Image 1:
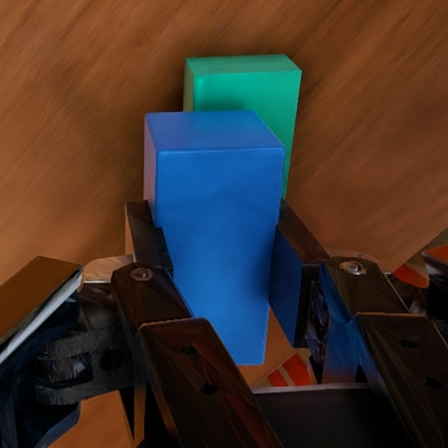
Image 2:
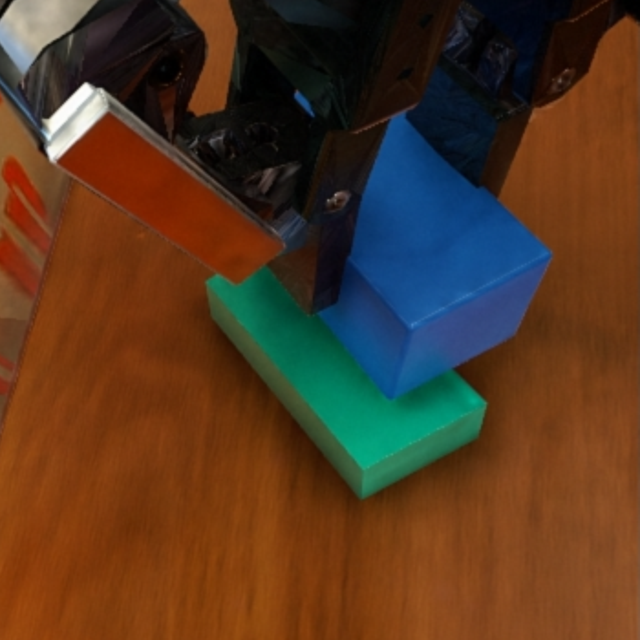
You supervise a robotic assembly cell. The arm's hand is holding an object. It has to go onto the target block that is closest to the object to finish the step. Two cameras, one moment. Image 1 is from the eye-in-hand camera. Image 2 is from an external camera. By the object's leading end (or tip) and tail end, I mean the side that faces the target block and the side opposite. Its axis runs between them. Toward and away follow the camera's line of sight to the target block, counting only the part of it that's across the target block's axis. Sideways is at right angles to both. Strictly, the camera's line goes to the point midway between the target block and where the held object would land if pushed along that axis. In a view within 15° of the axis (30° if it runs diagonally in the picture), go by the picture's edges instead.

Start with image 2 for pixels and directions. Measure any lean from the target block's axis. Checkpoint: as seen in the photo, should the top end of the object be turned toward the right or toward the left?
left
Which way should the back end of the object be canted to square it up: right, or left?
It should be canted left.
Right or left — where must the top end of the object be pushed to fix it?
It must be pushed to the left.
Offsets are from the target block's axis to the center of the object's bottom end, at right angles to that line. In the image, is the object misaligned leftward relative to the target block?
No
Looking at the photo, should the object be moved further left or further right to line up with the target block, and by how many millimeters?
Further left, 5.5 mm
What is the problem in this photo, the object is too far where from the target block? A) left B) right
B
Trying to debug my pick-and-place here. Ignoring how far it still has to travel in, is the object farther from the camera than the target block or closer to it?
Farther
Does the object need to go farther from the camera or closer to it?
Closer to the camera, by 14.4 mm.
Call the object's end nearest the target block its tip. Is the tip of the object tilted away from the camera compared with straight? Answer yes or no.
yes
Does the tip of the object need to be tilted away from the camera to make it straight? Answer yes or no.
no
